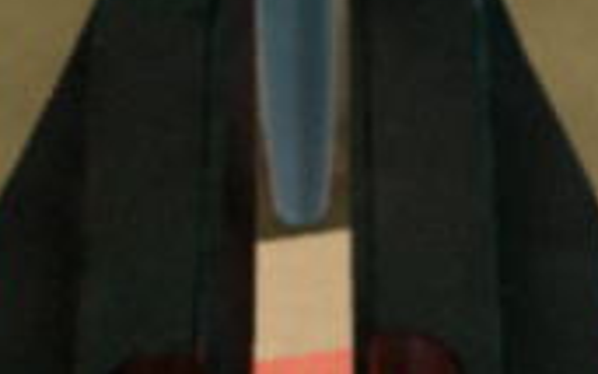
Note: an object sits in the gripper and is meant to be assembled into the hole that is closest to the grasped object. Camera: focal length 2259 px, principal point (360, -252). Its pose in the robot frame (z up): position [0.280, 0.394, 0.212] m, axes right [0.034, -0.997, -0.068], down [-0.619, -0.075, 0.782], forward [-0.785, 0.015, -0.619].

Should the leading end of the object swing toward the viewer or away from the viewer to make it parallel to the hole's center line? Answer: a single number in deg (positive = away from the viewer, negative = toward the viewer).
1
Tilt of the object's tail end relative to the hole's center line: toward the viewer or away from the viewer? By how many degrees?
away, 1 deg
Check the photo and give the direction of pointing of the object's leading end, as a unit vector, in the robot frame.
[-1.00, -0.03, 0.02]
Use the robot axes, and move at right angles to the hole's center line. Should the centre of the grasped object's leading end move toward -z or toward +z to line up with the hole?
-z
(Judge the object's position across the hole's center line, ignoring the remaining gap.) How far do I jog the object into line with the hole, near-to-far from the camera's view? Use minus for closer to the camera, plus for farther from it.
+6.5 mm
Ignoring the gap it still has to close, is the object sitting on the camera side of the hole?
Yes
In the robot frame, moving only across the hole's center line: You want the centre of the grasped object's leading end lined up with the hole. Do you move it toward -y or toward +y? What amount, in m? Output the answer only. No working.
+y, 0.0004 m
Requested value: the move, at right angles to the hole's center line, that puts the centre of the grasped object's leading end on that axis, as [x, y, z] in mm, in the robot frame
[0.0, 0.4, -6.4]
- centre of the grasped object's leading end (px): (300, 207)
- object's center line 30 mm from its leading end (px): (296, 43)
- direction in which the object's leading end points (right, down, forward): [-0.01, 0.63, 0.77]
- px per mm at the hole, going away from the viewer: 9.0
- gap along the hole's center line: 0.0027 m
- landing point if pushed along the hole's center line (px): (300, 219)
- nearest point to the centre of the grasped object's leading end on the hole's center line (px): (302, 147)
